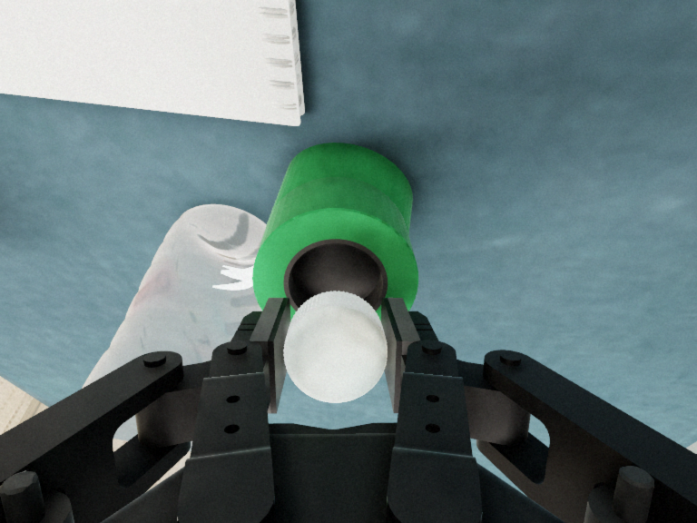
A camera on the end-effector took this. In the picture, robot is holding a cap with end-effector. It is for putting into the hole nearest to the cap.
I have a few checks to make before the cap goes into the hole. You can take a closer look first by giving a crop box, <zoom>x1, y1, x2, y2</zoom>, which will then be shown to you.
<zoom>230, 210, 490, 470</zoom>
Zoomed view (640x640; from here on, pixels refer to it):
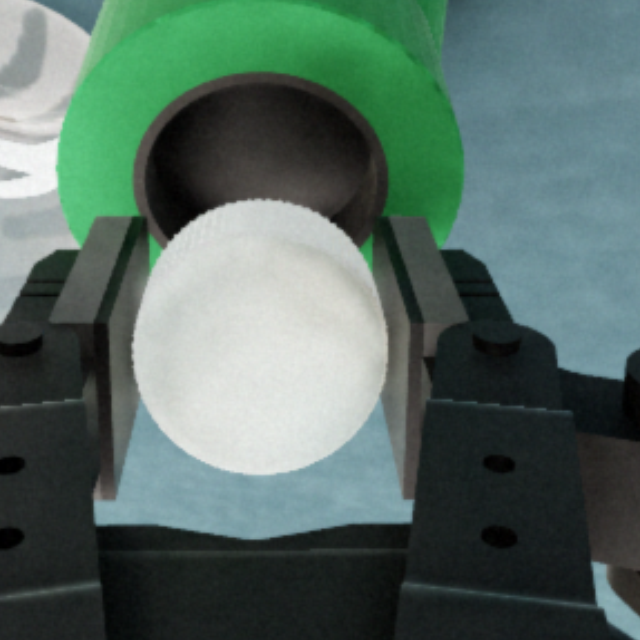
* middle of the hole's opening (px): (260, 185)
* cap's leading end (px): (261, 312)
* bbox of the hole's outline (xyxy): [144, 83, 376, 278]
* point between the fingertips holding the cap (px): (260, 297)
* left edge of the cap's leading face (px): (143, 311)
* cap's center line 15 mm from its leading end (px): (260, 349)
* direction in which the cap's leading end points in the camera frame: [-0.02, -0.15, 0.99]
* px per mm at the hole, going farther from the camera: 5.6
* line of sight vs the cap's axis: 18.1°
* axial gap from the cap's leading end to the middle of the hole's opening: 18 mm
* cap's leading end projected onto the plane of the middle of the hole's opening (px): (262, 237)
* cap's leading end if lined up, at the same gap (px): (259, 258)
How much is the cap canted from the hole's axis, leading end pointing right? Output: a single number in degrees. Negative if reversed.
0.0
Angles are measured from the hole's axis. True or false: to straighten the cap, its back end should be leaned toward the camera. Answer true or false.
false
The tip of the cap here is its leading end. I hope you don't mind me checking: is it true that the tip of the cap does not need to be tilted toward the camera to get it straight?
No
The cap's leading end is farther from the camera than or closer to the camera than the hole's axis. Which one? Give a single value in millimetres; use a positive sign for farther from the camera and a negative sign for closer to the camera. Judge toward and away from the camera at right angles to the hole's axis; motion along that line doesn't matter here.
9
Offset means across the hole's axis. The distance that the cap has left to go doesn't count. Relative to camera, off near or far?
Far
